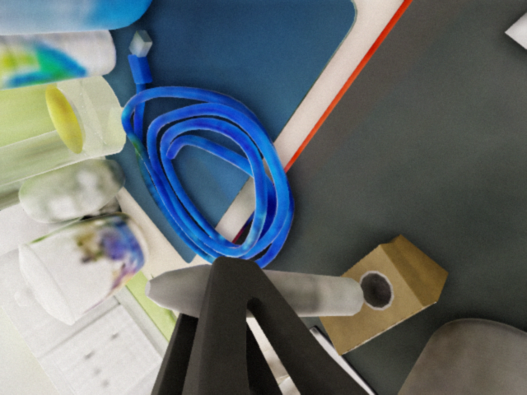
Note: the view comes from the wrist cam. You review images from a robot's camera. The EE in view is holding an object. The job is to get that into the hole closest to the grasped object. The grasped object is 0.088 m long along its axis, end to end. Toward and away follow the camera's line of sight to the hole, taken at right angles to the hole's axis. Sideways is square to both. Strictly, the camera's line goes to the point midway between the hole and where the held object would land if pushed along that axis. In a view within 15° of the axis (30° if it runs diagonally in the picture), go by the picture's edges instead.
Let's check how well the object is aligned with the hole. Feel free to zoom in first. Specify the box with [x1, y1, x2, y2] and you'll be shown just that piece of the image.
[220, 185, 430, 395]
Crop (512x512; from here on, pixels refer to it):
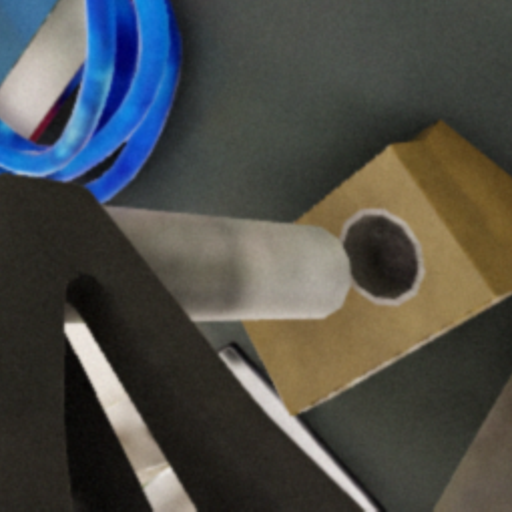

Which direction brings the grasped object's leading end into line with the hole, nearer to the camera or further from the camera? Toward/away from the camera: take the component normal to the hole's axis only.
Further

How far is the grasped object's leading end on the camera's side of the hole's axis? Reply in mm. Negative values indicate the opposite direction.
2.5

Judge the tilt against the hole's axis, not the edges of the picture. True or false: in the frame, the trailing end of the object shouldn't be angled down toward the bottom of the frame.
False

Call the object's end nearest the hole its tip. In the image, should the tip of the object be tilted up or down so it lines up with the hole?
up

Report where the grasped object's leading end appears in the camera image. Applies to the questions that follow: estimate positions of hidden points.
(319, 271)

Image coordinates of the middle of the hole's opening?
(379, 256)

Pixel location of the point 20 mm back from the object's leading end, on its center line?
(244, 268)

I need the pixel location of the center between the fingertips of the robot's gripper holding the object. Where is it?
(2, 215)

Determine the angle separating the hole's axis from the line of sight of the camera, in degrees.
34

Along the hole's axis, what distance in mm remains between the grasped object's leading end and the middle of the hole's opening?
22.8 mm

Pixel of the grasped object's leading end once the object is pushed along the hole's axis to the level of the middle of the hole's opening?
(389, 252)
